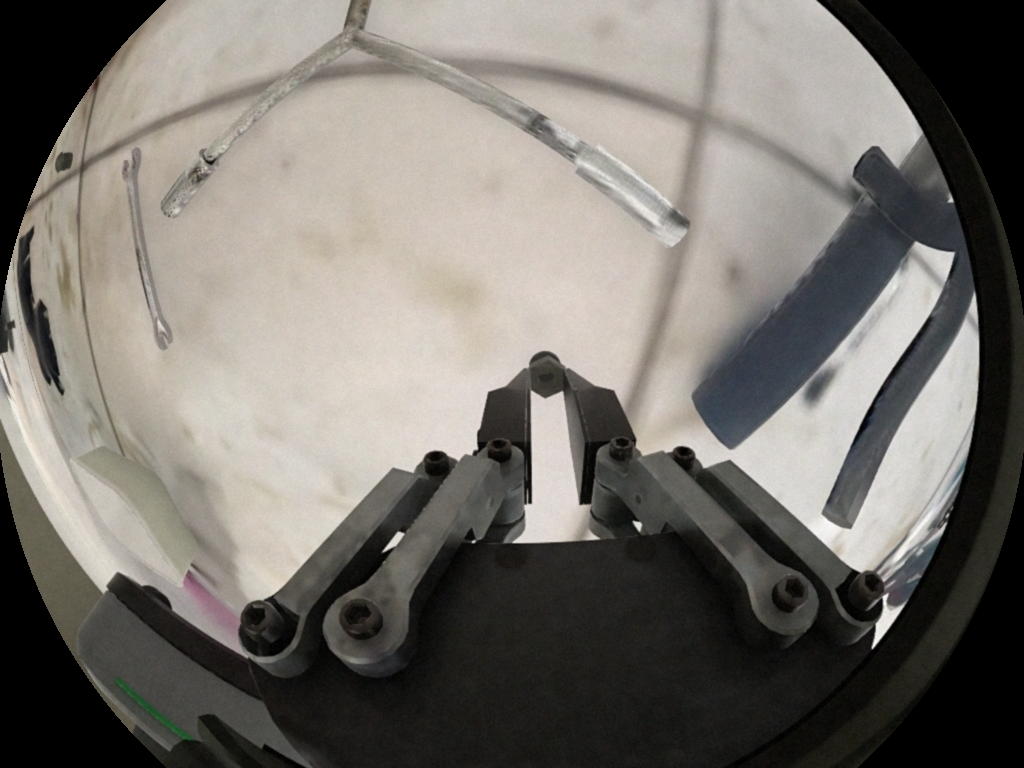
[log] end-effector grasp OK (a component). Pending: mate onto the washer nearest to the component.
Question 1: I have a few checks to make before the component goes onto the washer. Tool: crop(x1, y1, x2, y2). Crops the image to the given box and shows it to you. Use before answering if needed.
crop(500, 330, 600, 430)
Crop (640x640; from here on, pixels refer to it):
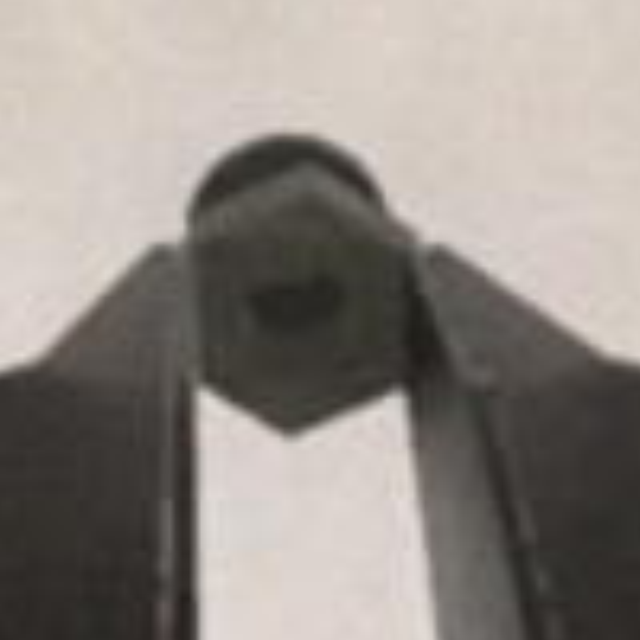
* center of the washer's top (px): (288, 247)
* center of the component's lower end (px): (296, 280)
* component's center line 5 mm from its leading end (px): (300, 314)
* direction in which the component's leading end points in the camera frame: [0.04, -0.43, 0.90]
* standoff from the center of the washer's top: 2 mm
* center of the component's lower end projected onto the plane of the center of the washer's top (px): (295, 269)
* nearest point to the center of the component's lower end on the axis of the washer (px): (289, 257)
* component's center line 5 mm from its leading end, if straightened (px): (299, 312)

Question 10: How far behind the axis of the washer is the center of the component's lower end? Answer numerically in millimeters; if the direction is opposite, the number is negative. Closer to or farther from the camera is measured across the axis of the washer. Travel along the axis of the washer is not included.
2

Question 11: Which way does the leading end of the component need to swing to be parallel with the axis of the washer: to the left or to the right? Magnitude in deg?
0°
